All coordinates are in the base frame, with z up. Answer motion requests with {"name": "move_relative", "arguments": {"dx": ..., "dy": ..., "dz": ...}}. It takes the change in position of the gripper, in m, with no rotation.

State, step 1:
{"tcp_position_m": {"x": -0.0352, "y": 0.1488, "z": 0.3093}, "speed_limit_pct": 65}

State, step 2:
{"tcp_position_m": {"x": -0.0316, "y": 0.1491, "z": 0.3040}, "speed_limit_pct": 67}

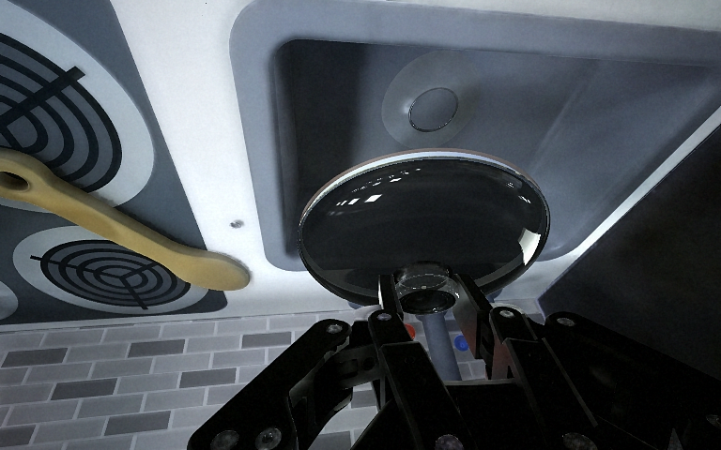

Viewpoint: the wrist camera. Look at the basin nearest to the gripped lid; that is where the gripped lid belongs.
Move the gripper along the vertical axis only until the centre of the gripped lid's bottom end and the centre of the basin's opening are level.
{"name": "move_relative", "arguments": {"dx": 0.0000, "dy": 0.0000, "dz": -0.0412}}
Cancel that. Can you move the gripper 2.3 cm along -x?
{"name": "move_relative", "arguments": {"dx": -0.0230, "dy": 0.0000, "dz": 0.0000}}
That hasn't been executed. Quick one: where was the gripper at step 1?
{"x": -0.0352, "y": 0.1488, "z": 0.3093}
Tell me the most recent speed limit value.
67%
